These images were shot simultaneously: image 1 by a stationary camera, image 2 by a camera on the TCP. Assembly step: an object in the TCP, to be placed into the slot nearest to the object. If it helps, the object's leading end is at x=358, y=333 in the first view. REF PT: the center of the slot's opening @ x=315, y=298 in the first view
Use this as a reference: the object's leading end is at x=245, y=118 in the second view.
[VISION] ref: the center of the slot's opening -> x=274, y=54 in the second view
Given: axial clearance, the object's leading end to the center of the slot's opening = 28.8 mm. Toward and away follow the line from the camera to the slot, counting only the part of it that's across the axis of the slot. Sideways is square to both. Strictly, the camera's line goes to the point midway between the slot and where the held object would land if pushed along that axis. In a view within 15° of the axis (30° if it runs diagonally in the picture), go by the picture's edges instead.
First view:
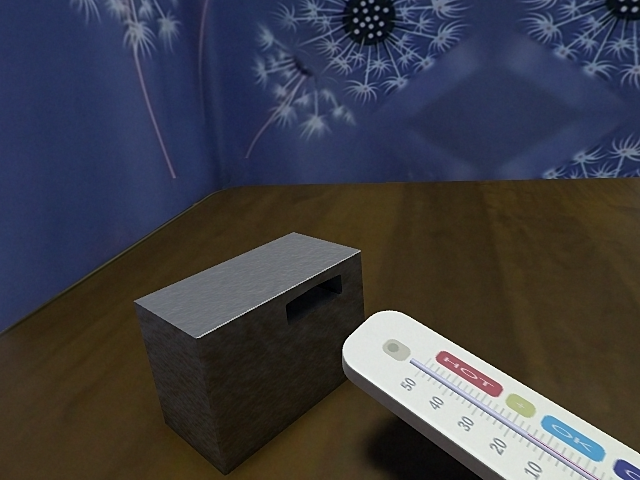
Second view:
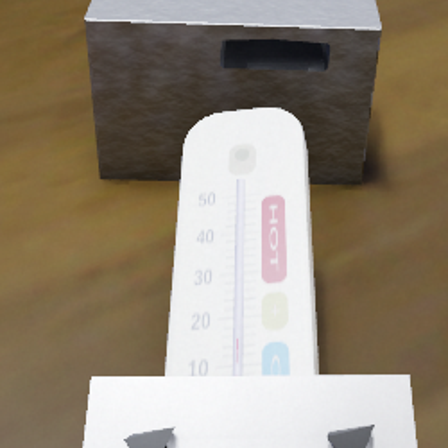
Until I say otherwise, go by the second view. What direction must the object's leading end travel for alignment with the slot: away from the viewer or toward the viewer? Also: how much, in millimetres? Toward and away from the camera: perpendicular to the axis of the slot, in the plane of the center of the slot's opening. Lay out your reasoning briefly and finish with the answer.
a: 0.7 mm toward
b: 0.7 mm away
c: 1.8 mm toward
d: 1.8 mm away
The second view: leading end at x=245, y=118, slot at x=274, y=54
The first view: leading end at x=358, y=333, slot at x=315, y=298
Let g be the gap along the axis, d the offset away from the second view's camera, and s the offset to the right in the second view
s ≈ -7.8 mm
In the second view it looks 16.7 mm out along the axis: 0.54 g + 0.84 d + 0.03 s = 16.7
In the first view it looks 18.9 mm out along the axis: 0.77 g + 0.41 d + 0.49 s = 18.9
Solving: g = 28.5 mm, d = 1.8 mm
Final answer: c
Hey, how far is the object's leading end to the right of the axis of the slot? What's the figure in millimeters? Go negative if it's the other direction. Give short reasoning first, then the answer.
Leading end at x=245, y=118, slot at x=274, y=54
Gap along the axis ≈ 28.8 mm
Pushed straight in, it lands at x=248, y=58
Its miss has a component of 26.7 px to the left
Scale that way ≈ 3.4 px/mm
Offset = 26.7 / 3.4 = 7.9 mm
Final answer: -7.9
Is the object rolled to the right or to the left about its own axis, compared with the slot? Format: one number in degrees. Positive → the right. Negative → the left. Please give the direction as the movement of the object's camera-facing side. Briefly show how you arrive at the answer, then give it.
Across its leading end, its midline runs from x=206, y=122 to x=285, y=114
Matched to the slot, that would run from x=205, y=118 to x=285, y=119
So it's rolled about 11° to the left
Final answer: -11
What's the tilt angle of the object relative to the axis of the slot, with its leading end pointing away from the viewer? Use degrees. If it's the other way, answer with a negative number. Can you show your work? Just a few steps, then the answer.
Leading end at x=245, y=118
50 mm back along its center line: x=243, y=298
If it were straight, that would be at x=240, y=264
The difference has a component of 39.6 px away from the viewer
At about 3.23 px/mm, that's 39.6 / 3.23 = 12.3 mm
Its rear end leans asin(12.3 / 50) = 14° that way, so its leading end points toward the viewer
Final answer: -14
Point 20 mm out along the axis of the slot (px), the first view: x=353, y=312
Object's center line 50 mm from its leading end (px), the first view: x=488, y=419
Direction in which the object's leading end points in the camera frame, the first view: [-0.74, -0.41, 0.54]
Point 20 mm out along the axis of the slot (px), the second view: x=275, y=94
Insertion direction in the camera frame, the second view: [-0.02, -0.52, 0.85]
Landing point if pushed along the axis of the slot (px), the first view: x=302, y=309
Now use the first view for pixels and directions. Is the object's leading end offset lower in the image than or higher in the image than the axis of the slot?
Lower
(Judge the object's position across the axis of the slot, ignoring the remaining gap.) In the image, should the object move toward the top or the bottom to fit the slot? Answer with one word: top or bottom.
top
